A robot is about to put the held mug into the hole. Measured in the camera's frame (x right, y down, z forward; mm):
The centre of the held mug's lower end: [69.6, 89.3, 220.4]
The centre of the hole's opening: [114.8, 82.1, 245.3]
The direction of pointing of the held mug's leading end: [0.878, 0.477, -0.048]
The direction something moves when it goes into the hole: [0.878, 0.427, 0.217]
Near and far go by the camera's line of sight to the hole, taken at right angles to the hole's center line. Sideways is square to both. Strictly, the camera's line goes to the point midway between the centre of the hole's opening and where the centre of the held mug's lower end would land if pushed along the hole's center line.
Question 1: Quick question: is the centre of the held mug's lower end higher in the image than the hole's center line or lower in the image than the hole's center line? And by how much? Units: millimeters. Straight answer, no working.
Lower, 29 mm
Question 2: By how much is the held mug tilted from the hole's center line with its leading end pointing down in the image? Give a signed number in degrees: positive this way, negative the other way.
5.3
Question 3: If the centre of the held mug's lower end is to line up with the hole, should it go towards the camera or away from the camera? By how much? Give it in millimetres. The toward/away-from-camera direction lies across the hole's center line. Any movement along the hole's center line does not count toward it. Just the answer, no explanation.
Away, 11 mm
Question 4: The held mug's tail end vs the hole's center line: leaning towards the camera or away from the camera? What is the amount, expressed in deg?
Away, 14.6°
